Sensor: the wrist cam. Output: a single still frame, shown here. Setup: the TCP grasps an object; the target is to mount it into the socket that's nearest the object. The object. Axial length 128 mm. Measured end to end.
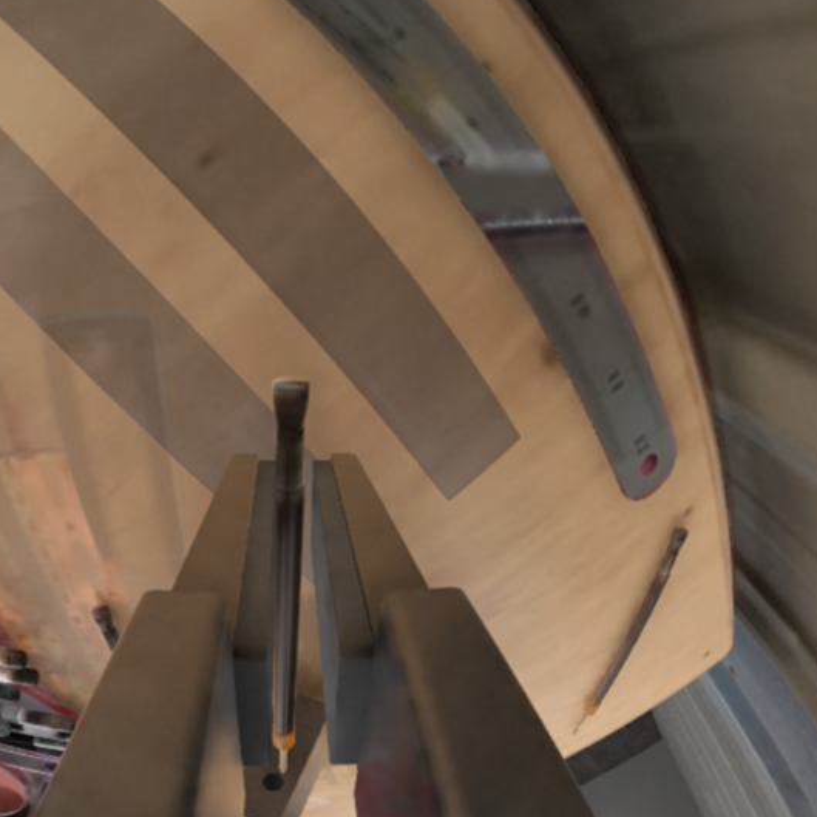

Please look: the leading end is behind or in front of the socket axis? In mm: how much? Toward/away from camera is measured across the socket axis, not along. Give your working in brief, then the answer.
Leading end at (283, 772), socket at (273, 782)
Gap along the axis ≈ 1.7 mm
Pushed straight in, it lands at (282, 774)
Its miss has a component of 7.9 px away from the viewer
Scale that way ≈ 2.63 px/mm
Offset = 7.9 / 2.63 = 3.0 mm
=> Behind, 3.0 mm
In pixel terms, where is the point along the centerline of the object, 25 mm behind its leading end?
(283, 734)
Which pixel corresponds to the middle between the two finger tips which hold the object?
(293, 505)
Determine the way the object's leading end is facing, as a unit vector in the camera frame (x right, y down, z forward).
[-0.01, 0.89, 0.46]
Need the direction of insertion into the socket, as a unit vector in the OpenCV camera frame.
[-0.01, 0.89, 0.46]
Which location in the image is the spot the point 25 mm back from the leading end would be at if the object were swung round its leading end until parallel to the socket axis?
(283, 734)
